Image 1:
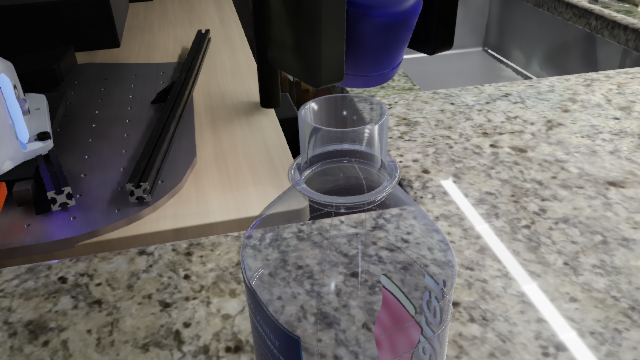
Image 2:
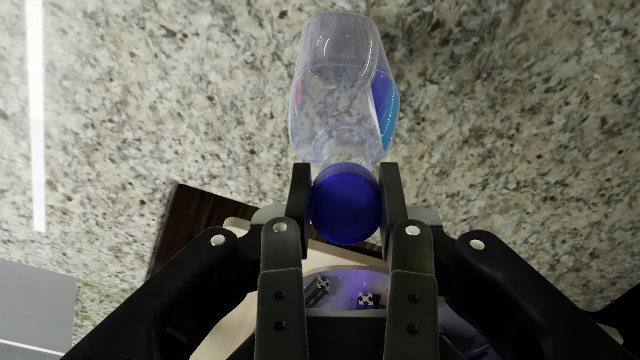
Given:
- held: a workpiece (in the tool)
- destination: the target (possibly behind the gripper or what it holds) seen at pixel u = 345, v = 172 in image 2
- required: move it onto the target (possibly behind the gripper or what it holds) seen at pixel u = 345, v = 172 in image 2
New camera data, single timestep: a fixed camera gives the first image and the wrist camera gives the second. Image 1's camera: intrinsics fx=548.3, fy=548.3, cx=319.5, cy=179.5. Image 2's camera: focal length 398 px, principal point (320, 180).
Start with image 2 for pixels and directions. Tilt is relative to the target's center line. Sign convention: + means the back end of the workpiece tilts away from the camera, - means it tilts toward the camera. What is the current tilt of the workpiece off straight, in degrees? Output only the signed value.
-23
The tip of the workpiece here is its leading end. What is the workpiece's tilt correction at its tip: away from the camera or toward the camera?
The tip needs 23° toward the camera.
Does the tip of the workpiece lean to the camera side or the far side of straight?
It leans to the far side, by 23°.
